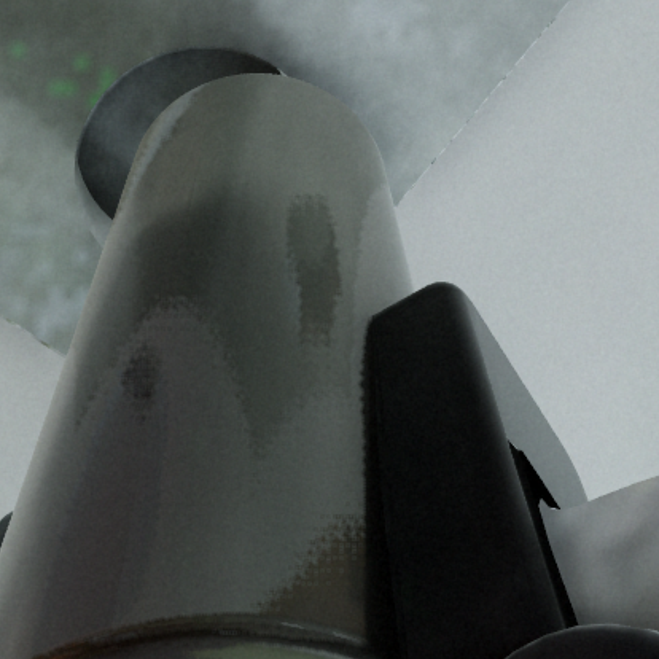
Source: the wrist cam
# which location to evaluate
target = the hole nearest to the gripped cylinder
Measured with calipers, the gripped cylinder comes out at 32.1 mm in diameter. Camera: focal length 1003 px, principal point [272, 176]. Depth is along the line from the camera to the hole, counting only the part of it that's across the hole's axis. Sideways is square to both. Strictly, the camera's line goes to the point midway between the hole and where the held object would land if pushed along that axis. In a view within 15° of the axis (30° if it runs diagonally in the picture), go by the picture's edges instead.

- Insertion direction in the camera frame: [-0.18, -0.27, 0.95]
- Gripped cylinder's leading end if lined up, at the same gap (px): [210, 188]
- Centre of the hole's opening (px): [203, 172]
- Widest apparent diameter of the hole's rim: 254 px
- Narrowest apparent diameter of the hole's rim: 242 px
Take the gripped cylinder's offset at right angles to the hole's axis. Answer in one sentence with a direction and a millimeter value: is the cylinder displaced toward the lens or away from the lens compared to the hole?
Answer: It is displaced 3.4 mm away from the lens.
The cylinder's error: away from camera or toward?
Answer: Away from the camera.
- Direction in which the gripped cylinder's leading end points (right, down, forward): [0.01, -0.40, 0.91]
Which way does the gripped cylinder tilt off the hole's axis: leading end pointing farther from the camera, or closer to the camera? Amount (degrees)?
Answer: Closer, 2.7 degrees
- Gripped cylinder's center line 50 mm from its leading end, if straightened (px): [364, 376]
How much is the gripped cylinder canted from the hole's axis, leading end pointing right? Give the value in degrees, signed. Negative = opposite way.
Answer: 13.0
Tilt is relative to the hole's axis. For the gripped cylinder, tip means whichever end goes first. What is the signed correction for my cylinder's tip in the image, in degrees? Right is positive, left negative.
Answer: -13.0°
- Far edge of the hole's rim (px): [257, 276]
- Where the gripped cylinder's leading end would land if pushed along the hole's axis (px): [249, 177]
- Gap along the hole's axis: 7.5 mm
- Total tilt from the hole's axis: 13.3 degrees
